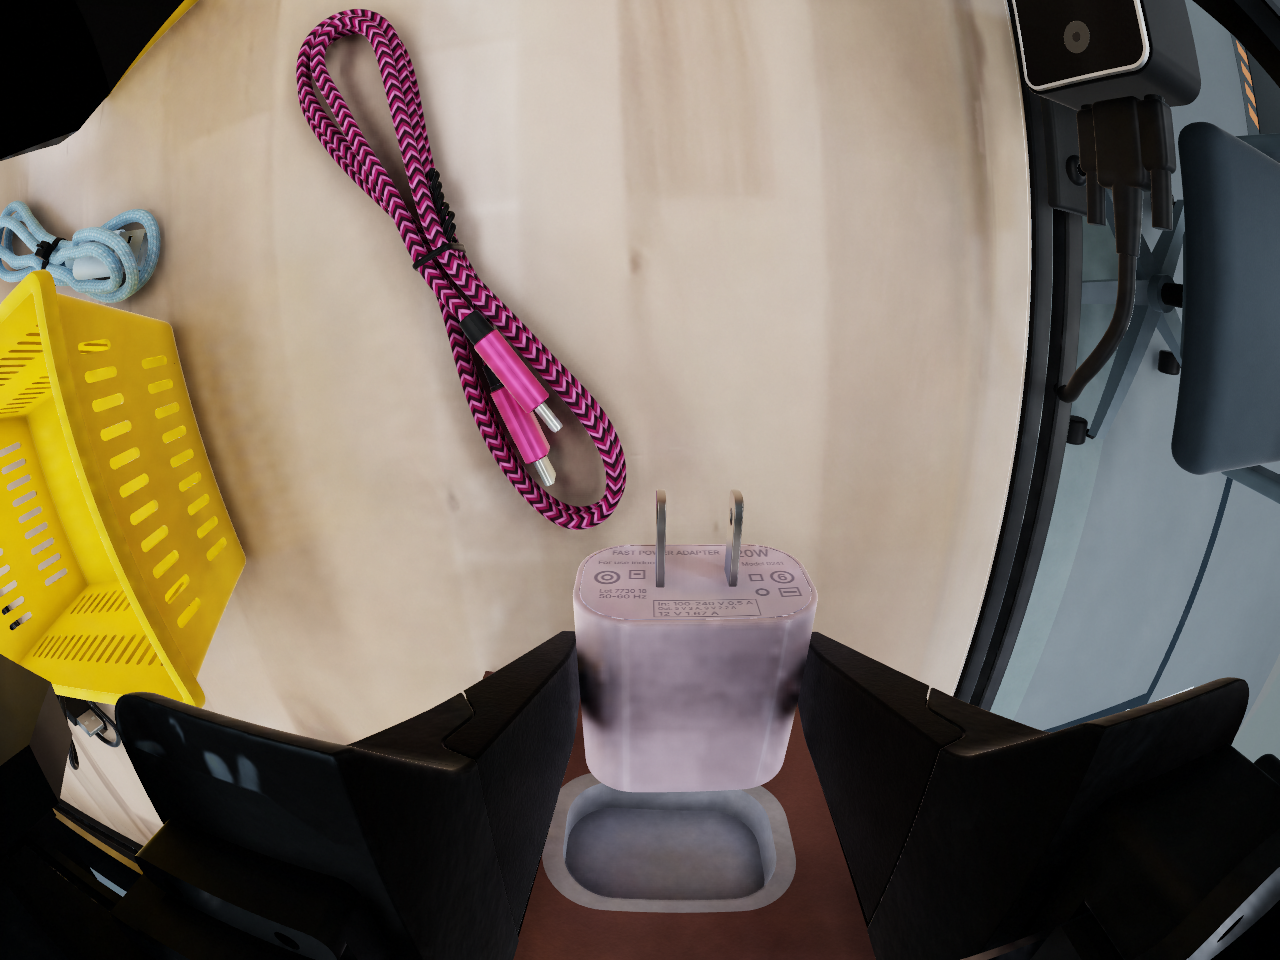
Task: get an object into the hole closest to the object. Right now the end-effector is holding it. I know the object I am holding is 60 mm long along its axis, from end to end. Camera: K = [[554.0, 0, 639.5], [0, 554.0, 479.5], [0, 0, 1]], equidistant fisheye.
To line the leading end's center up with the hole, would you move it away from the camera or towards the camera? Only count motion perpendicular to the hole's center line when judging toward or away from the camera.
Towards
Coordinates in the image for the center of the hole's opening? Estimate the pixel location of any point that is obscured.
(670, 838)
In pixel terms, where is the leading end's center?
(684, 744)
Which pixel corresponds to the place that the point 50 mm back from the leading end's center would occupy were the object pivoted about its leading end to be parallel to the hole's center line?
(720, 544)
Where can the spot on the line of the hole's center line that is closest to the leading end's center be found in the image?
(682, 785)
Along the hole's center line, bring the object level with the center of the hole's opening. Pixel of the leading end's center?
(673, 798)
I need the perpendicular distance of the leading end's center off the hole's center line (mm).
12.1 mm
